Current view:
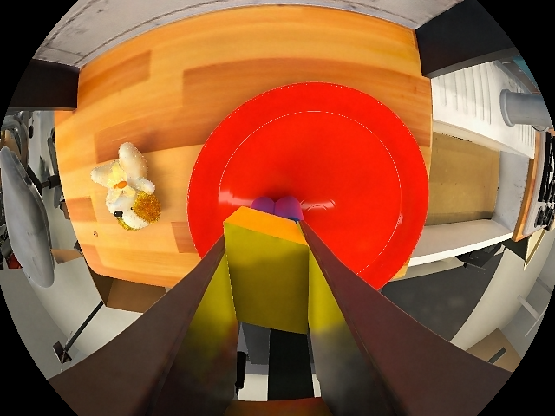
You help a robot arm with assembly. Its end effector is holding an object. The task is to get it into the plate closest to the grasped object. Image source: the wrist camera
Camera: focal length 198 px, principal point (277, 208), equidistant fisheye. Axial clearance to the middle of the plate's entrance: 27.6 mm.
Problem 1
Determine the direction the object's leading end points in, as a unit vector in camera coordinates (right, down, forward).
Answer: [-0.03, -0.13, 0.99]

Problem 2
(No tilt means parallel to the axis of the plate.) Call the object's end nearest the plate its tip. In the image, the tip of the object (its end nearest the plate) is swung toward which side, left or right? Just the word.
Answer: left

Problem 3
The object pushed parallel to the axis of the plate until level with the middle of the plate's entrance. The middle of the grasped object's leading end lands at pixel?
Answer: (271, 227)

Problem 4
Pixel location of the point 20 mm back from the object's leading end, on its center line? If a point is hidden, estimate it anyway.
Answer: (270, 264)

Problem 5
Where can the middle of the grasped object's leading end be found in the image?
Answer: (270, 249)

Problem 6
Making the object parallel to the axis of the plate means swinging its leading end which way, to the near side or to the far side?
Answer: near side

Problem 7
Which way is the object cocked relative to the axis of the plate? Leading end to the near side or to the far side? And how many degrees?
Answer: 12° to the far side

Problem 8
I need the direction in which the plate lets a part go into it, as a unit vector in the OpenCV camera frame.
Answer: [-0.01, -0.34, 0.94]

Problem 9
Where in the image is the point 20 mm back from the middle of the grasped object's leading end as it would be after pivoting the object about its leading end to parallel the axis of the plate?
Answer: (269, 273)

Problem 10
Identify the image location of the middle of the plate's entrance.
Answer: (321, 225)

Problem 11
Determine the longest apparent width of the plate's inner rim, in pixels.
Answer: 241

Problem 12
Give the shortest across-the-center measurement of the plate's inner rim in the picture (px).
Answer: 224

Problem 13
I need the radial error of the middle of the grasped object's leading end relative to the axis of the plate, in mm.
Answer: 33
